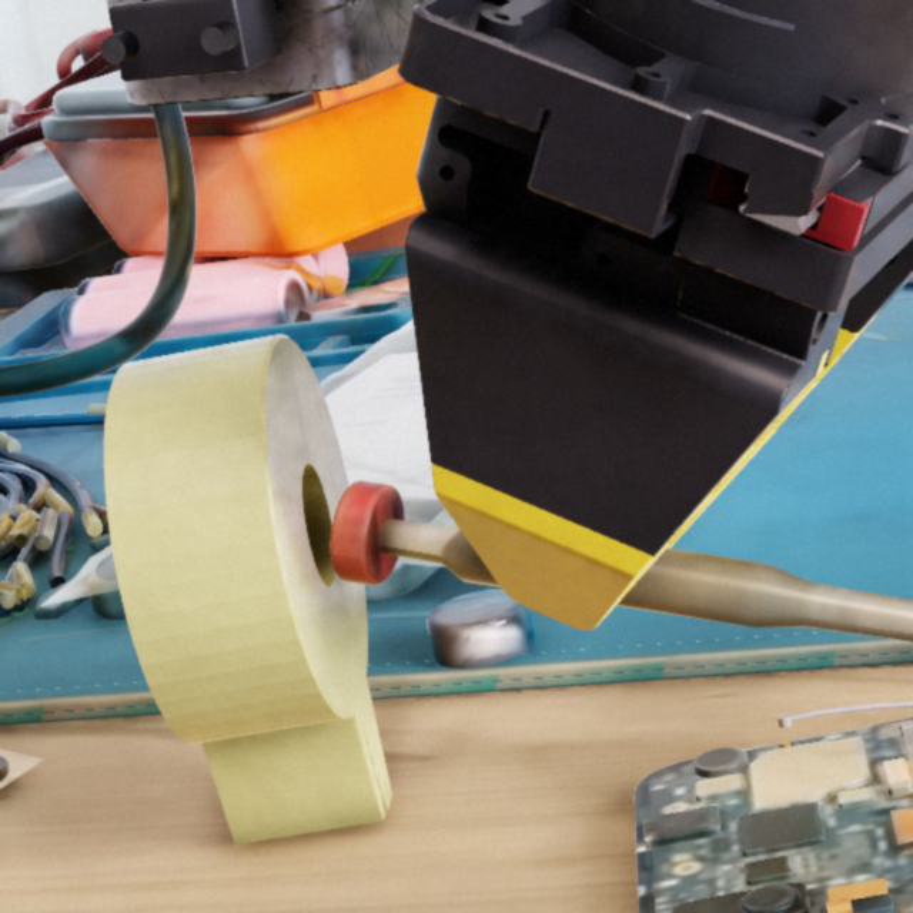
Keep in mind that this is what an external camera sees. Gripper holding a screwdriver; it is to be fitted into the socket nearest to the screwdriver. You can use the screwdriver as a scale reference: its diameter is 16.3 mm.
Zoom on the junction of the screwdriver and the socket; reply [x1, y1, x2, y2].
[270, 420, 530, 680]
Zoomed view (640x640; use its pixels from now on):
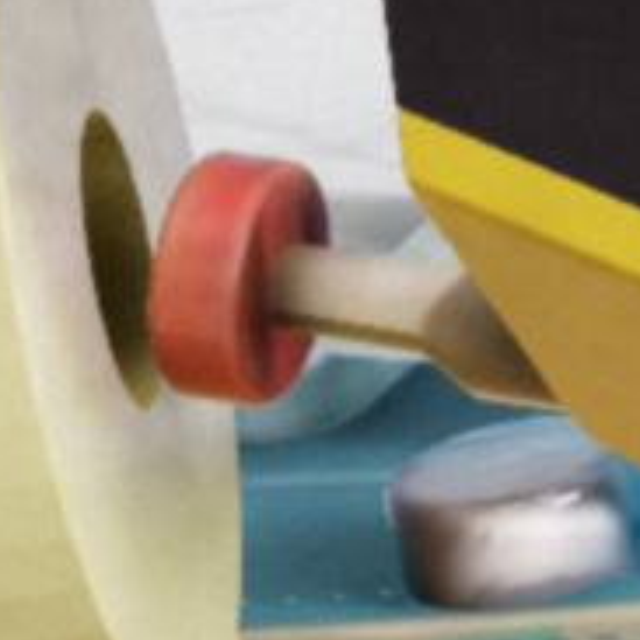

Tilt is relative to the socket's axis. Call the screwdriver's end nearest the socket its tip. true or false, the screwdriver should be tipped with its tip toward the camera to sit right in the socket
true

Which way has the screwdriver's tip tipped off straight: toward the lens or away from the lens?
Away from the lens, by 12°.

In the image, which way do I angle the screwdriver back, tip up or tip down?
Tip down

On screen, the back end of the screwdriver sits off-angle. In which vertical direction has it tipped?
Down

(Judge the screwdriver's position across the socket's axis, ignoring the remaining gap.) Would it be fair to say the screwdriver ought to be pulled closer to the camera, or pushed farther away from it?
pushed

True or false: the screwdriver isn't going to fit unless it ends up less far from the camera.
False
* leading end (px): [195, 271]
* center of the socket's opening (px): [121, 259]
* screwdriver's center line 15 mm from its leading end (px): [405, 305]
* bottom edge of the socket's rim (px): [148, 411]
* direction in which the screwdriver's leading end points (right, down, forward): [-0.92, -0.14, 0.36]
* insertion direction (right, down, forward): [-0.97, 0.17, 0.16]
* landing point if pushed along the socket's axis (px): [120, 284]
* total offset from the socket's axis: 2.4 mm
